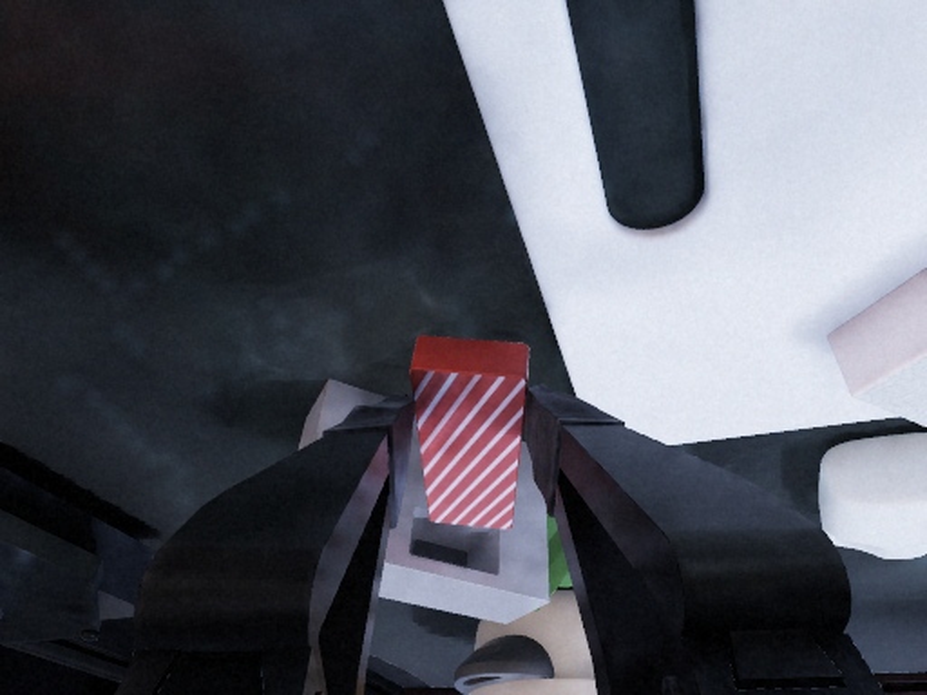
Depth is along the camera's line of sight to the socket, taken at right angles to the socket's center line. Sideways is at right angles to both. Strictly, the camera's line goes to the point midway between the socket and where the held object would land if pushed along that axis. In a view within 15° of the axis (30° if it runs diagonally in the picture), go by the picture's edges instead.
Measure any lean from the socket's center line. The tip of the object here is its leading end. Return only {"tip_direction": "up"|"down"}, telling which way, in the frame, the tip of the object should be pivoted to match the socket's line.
{"tip_direction": "up"}
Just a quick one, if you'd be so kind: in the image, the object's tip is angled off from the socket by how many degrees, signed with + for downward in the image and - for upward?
+19°
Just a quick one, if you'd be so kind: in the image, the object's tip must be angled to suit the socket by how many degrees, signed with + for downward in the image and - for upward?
-19°
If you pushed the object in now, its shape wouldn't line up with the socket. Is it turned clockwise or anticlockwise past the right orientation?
It's turned clockwise past it.
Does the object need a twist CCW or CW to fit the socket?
It needs a 3° twist CCW.
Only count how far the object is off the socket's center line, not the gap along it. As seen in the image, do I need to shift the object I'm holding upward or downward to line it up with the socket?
downward
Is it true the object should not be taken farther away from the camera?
Yes
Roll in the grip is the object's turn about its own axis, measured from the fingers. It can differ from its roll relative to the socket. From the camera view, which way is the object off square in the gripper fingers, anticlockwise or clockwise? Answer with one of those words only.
clockwise
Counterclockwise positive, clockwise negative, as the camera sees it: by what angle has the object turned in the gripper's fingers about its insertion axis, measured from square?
-7°
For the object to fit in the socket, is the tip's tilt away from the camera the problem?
Yes
